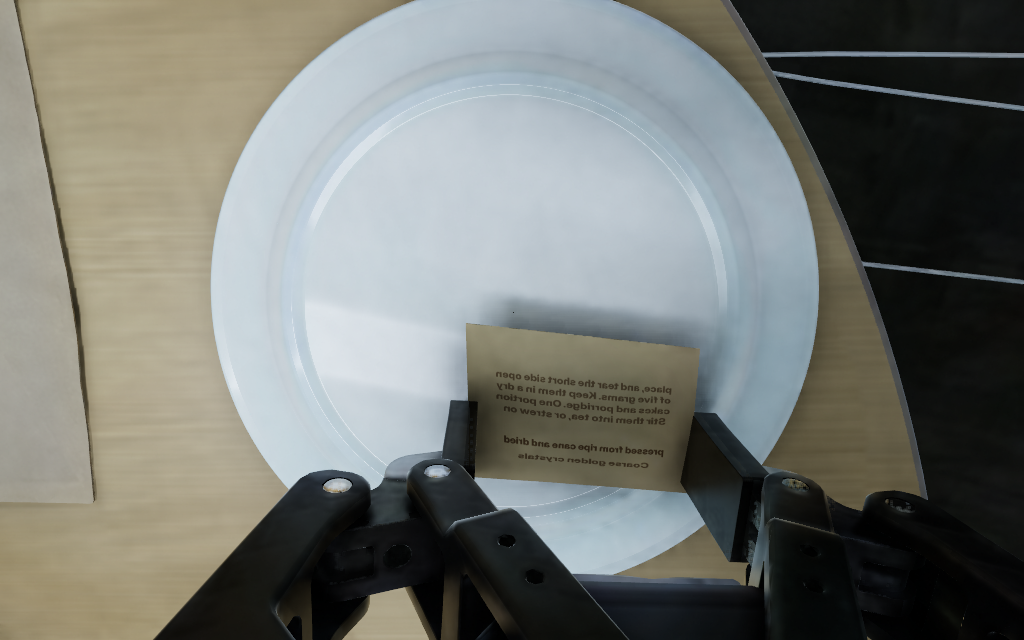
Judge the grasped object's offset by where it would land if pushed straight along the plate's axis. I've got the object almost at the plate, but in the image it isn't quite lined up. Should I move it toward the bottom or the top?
top
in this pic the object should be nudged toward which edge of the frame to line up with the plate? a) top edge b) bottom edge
a
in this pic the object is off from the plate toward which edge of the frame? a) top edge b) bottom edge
b
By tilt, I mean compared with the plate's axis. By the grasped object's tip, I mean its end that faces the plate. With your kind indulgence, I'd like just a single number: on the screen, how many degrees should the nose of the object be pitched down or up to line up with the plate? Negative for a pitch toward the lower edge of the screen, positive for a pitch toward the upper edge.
-14°
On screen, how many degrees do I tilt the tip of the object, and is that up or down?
14°, down
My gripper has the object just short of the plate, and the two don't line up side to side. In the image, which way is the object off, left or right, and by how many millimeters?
Right, 20 mm
